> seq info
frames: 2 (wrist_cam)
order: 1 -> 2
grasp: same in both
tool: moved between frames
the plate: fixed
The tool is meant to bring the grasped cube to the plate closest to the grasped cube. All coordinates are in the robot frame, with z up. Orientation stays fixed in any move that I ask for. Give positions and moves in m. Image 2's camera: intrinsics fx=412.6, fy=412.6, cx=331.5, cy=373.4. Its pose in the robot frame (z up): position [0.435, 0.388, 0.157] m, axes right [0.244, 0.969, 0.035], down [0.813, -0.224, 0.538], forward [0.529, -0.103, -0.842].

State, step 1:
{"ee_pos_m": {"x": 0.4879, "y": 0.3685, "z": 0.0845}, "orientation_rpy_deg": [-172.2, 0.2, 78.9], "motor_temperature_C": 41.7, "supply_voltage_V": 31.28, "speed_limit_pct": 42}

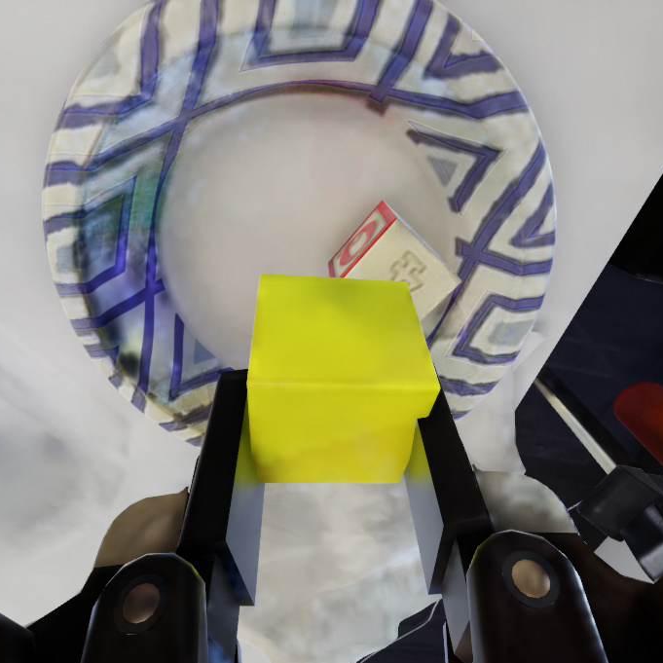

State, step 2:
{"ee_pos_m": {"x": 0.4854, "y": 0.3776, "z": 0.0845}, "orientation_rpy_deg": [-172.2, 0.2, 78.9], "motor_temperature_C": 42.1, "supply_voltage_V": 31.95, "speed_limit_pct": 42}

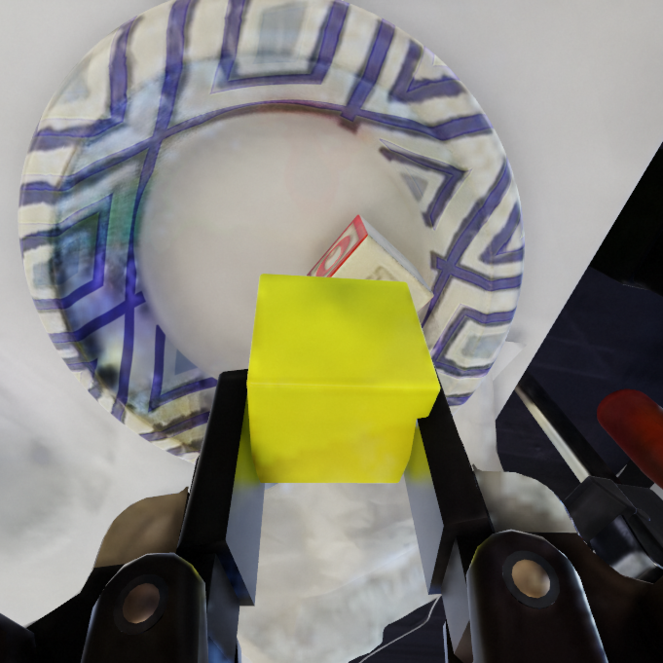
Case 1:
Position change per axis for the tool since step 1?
{"x": -0.0025, "y": 0.0091, "z": 0.0000}
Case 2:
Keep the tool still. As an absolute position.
{"x": 0.4854, "y": 0.3776, "z": 0.0845}
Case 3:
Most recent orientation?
[-172.2, 0.2, 78.9]
